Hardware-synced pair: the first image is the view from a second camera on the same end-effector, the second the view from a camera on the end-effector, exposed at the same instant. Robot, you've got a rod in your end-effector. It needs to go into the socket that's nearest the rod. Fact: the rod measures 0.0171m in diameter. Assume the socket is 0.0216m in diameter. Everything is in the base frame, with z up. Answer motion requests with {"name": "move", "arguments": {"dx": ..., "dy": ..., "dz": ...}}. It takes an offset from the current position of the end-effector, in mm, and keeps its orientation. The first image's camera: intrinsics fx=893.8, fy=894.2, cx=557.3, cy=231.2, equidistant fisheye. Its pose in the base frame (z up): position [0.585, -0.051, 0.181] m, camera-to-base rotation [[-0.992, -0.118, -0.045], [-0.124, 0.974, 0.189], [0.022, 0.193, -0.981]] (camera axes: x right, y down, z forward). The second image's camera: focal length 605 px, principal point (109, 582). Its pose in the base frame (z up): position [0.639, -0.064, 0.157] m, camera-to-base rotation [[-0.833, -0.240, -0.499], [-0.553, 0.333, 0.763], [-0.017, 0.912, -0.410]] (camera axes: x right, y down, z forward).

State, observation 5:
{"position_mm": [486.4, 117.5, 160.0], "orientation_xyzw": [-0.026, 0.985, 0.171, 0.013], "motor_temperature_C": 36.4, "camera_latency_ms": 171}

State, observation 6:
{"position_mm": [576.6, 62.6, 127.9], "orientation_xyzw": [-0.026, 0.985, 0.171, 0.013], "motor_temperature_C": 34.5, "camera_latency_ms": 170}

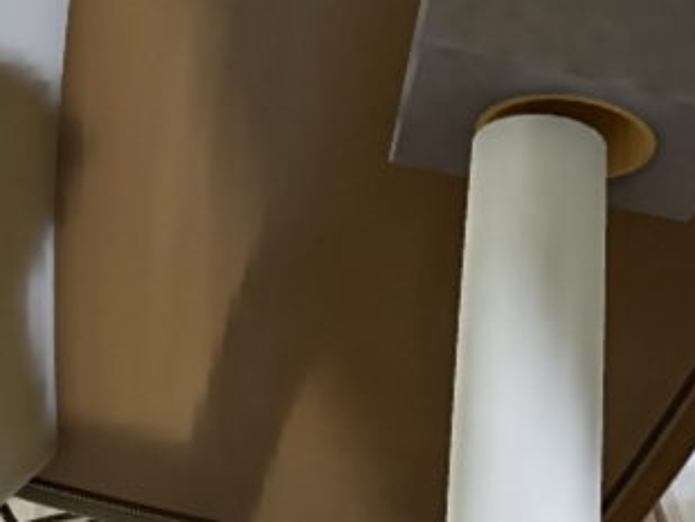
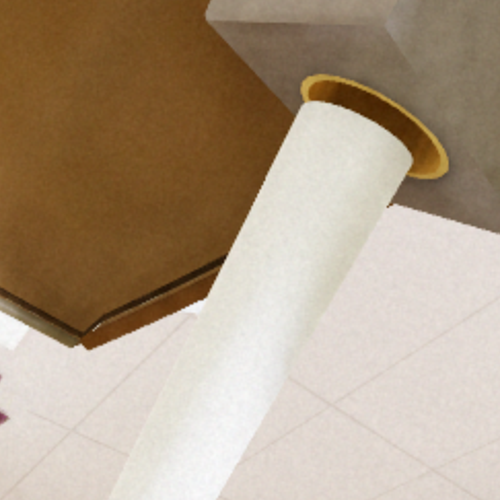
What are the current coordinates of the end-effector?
[576.6, 62.6, 127.9]

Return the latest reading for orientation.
[-0.026, 0.985, 0.171, 0.013]

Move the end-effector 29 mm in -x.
{"name": "move", "arguments": {"dx": -29.0, "dy": 0.0, "dz": 0.0}}
